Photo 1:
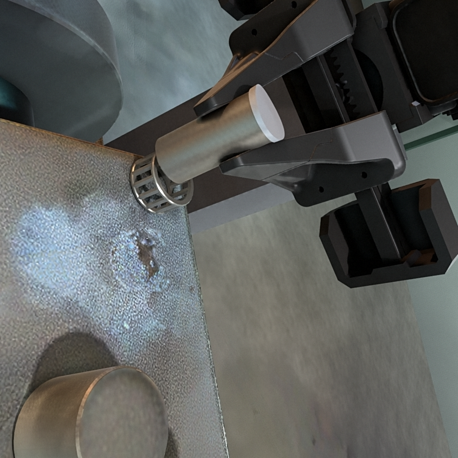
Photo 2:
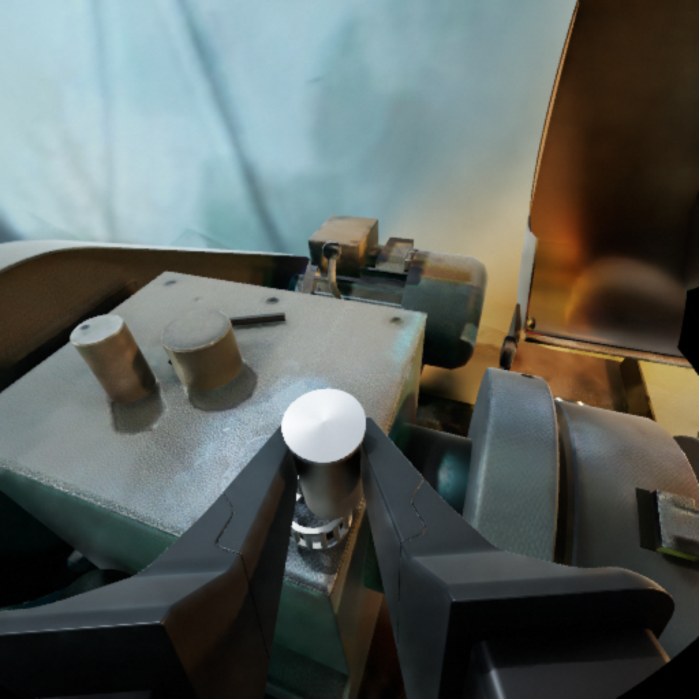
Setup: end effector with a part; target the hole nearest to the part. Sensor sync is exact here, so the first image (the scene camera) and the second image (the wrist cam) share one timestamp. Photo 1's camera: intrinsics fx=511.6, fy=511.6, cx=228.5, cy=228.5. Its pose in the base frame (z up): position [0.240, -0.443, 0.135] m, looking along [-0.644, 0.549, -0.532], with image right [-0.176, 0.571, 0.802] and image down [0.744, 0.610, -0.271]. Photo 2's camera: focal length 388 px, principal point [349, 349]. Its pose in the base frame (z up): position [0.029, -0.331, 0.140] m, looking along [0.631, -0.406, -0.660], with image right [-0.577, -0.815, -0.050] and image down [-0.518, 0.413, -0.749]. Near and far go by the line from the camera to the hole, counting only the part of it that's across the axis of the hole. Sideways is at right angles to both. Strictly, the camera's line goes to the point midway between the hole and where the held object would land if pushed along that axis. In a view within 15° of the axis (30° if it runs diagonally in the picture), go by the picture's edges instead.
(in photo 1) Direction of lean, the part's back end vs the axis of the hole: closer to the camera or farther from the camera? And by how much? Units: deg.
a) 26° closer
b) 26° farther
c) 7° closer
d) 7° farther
d
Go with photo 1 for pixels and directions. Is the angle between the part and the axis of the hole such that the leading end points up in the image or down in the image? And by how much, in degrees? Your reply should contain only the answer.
Down, 1°
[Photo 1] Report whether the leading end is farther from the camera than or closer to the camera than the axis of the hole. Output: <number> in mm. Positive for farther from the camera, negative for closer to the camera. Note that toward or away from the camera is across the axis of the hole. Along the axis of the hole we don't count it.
-1.1
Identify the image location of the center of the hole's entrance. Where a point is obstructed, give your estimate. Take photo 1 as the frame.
[174, 176]
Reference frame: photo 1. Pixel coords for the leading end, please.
[169, 161]
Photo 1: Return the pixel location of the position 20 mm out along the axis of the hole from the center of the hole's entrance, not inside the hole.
[213, 159]
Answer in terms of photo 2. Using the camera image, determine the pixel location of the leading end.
[332, 490]
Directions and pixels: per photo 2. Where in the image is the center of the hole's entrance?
[314, 498]
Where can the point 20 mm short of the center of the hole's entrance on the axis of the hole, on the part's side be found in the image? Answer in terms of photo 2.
[307, 467]
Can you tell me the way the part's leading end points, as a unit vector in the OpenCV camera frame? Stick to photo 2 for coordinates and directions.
[0.02, 0.66, 0.75]
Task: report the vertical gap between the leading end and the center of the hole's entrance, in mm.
2.0 mm
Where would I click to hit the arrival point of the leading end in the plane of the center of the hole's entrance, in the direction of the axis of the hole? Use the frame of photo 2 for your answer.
[333, 493]
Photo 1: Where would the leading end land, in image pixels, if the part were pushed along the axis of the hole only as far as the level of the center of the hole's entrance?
[166, 162]
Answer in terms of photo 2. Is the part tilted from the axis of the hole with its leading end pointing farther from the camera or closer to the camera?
Farther
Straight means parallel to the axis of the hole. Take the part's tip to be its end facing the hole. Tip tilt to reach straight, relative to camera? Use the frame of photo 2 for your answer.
8° toward the camera.
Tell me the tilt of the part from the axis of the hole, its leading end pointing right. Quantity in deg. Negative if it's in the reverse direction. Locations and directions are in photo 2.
0
